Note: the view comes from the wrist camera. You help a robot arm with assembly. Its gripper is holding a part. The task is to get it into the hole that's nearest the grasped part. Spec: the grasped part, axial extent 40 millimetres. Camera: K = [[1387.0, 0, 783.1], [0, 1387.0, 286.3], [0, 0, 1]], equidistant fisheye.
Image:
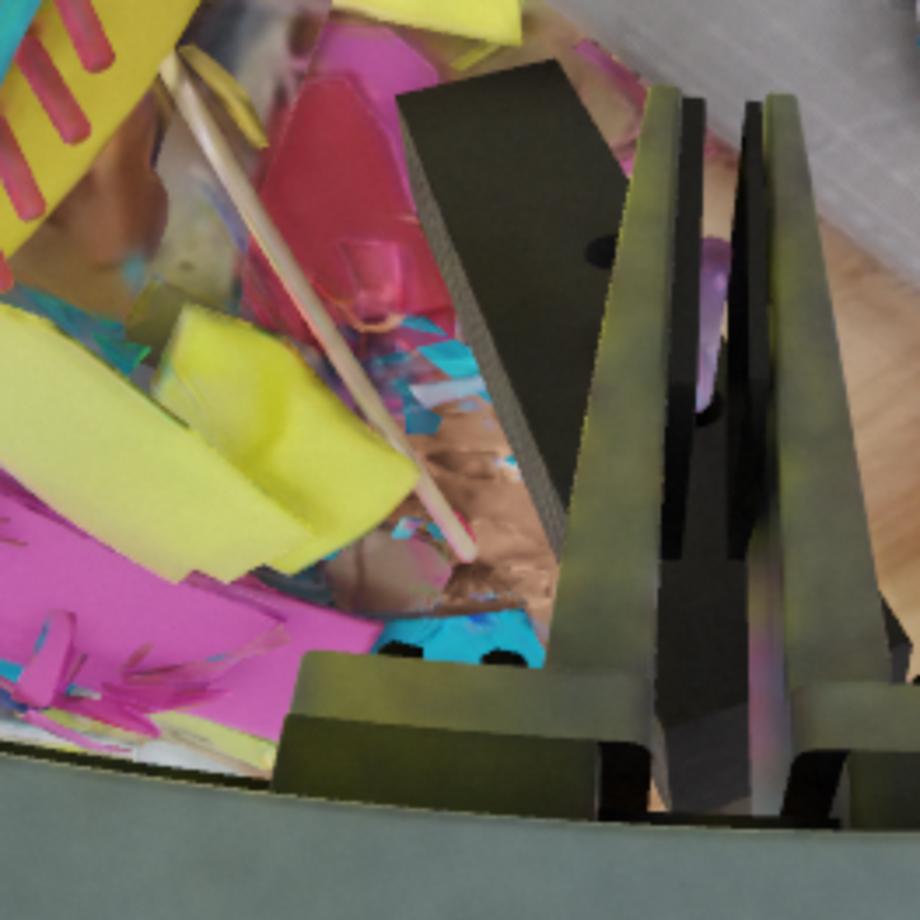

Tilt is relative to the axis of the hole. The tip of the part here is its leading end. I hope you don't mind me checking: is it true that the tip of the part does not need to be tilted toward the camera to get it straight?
No
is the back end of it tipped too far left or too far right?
right
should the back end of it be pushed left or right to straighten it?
left
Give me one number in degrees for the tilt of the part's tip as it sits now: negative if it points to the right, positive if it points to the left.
+4°
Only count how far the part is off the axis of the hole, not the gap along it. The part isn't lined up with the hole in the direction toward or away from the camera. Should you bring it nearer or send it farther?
Farther
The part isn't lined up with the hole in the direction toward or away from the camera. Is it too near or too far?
Too near
